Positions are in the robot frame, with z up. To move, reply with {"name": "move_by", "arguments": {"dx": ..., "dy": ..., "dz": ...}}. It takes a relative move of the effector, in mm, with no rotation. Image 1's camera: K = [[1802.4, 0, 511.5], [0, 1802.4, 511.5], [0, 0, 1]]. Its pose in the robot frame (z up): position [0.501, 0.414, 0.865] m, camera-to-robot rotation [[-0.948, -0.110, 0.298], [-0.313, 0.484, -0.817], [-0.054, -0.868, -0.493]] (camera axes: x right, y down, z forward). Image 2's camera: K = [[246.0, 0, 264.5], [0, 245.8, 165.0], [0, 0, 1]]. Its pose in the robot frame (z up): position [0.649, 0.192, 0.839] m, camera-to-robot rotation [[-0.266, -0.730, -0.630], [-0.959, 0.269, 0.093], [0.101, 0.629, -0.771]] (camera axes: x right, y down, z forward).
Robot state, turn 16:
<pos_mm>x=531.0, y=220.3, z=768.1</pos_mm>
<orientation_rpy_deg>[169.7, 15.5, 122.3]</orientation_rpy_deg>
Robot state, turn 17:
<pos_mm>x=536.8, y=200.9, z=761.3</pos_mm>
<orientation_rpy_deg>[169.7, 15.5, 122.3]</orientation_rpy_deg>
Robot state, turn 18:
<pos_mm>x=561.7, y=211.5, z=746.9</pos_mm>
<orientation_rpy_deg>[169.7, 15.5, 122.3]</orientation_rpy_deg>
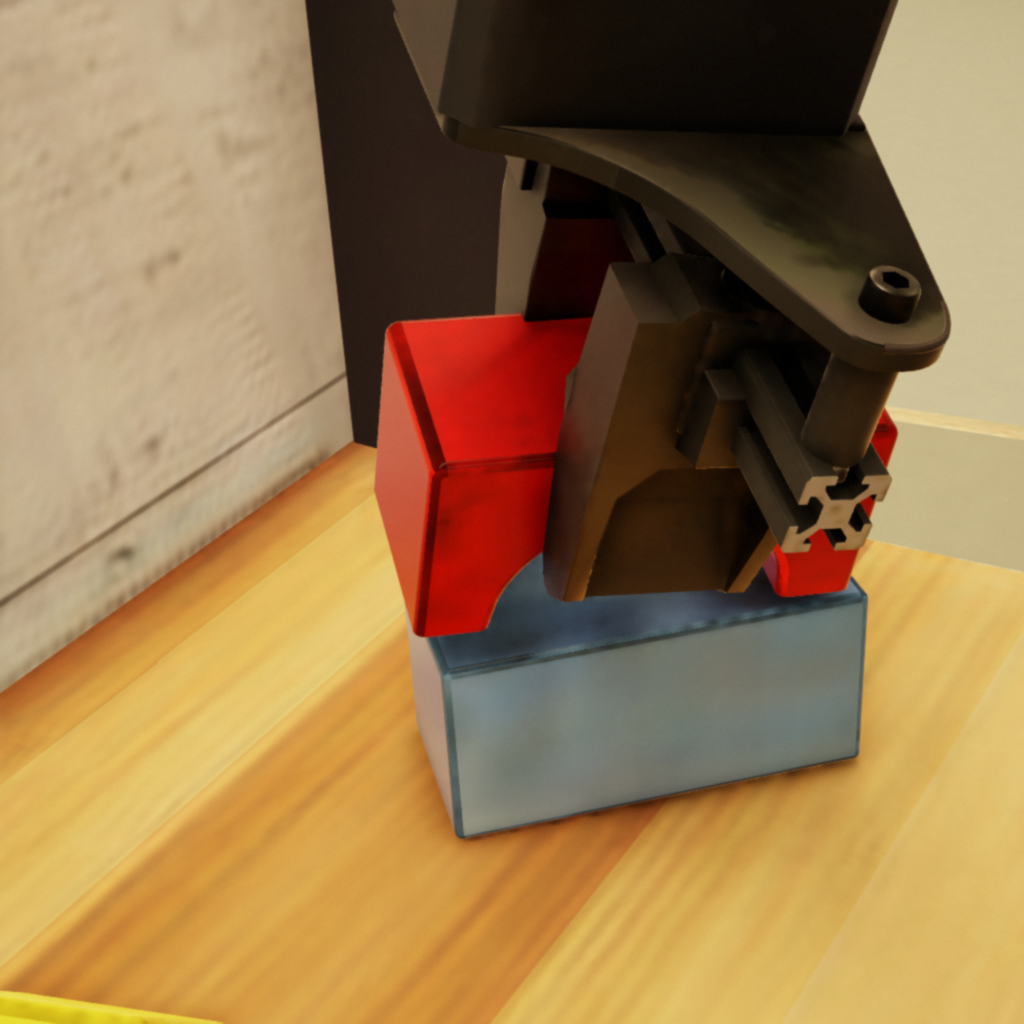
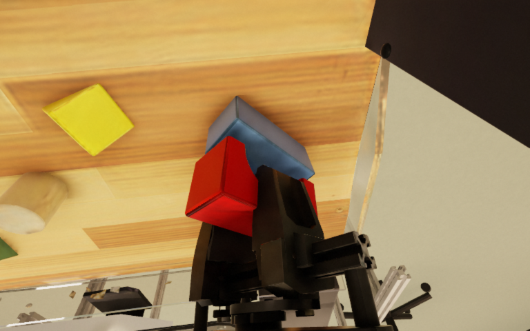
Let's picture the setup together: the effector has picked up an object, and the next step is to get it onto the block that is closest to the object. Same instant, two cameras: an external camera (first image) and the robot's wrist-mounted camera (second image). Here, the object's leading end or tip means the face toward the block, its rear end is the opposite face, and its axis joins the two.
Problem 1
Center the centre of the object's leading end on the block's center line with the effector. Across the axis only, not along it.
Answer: {"name": "move_by", "arguments": {"dx": -1.9, "dy": -3.3, "dz": 0.0}}

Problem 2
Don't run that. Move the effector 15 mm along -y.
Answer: {"name": "move_by", "arguments": {"dx": 0.0, "dy": -15.0, "dz": 0.0}}
